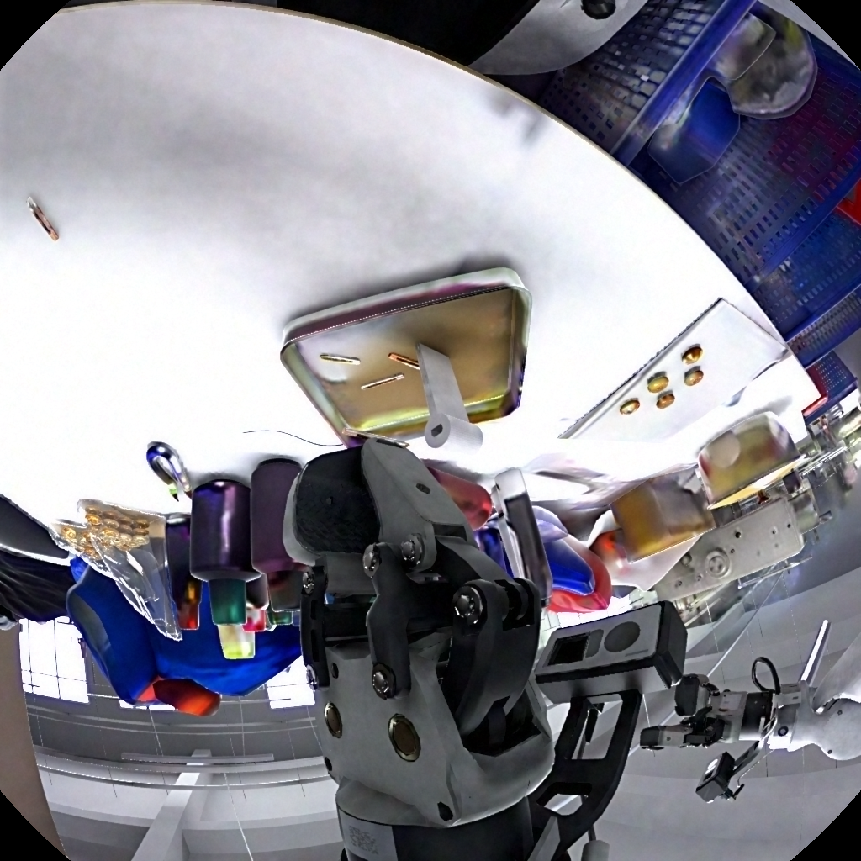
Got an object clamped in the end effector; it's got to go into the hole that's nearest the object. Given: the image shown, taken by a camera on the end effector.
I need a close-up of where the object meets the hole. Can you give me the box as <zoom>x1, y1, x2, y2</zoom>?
<zoom>330, 380, 470, 520</zoom>
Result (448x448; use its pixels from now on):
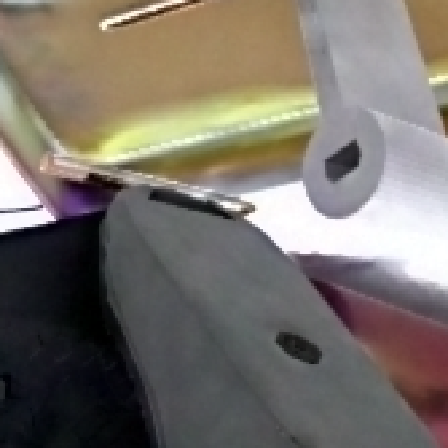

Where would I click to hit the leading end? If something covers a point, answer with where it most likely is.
(253, 212)

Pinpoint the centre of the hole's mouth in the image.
(342, 162)

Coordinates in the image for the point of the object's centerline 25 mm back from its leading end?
(75, 169)

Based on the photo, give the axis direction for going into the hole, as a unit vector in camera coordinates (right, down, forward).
[0.70, 0.21, 0.68]

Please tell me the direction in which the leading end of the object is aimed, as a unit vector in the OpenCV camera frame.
[0.77, 0.21, 0.61]

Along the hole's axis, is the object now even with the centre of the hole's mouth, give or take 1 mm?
no

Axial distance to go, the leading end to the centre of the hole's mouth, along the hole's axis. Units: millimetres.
18.5 mm

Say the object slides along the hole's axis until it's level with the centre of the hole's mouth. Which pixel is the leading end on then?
(356, 237)

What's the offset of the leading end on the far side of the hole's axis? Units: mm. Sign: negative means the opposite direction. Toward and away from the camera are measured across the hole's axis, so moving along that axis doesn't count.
-6.3

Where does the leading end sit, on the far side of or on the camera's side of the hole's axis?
camera's side

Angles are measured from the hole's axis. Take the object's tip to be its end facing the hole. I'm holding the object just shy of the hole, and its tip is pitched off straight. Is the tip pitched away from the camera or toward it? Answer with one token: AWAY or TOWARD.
TOWARD

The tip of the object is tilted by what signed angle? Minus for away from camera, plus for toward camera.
+6°
